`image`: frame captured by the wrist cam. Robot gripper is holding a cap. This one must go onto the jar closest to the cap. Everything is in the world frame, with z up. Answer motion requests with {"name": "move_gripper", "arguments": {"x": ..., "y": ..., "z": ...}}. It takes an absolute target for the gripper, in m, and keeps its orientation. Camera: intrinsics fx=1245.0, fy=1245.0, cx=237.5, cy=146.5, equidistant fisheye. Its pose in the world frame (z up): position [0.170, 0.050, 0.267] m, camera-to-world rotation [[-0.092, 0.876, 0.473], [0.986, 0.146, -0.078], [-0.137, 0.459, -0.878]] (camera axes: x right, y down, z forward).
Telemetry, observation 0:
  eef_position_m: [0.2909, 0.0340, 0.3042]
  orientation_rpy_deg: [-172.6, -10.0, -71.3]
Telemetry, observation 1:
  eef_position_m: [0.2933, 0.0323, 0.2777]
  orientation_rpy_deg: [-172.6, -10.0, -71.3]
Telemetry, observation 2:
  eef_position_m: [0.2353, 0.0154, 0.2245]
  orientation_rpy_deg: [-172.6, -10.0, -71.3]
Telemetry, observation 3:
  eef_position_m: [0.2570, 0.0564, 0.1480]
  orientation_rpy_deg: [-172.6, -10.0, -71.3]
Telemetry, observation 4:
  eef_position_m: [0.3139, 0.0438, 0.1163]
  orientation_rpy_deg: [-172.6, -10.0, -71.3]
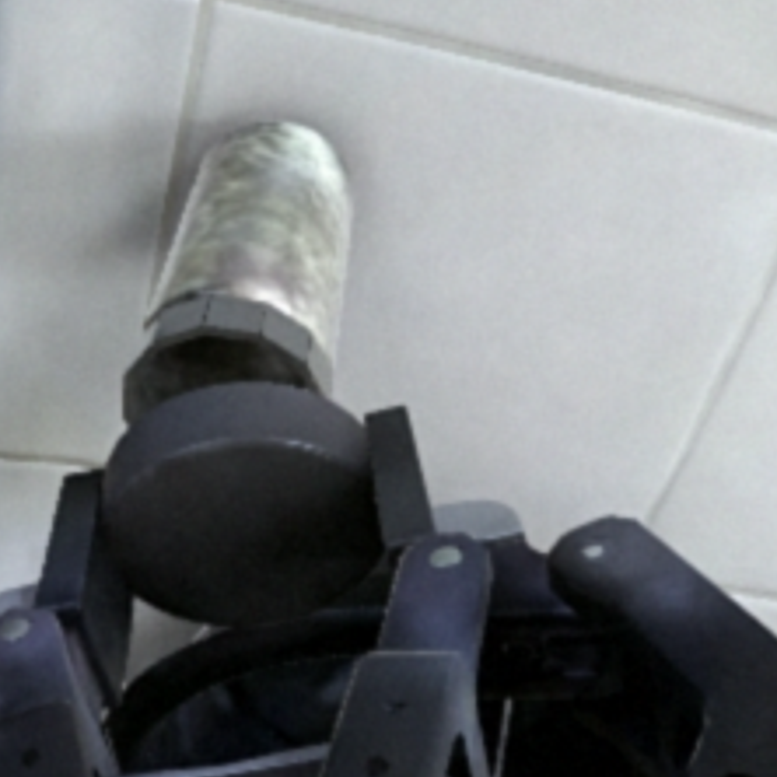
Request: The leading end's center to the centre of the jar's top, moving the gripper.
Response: {"name": "move_gripper", "arguments": {"x": 0.3249, "y": 0.0370, "z": 0.0866}}
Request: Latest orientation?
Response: [-172.6, -10.0, -71.3]
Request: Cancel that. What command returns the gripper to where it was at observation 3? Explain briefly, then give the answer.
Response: Now at [0.3139, 0.0438, 0.1163]
Move by [-0.0569, 0.0126, 0.0317]
x: 0.3139 - 0.0569 = 0.2570
y: 0.0438 + 0.0126 = 0.0564
z: 0.1163 + 0.0317 = 0.1480
Final answer: {"name": "move_gripper", "arguments": {"x": 0.2570, "y": 0.0564, "z": 0.1480}}
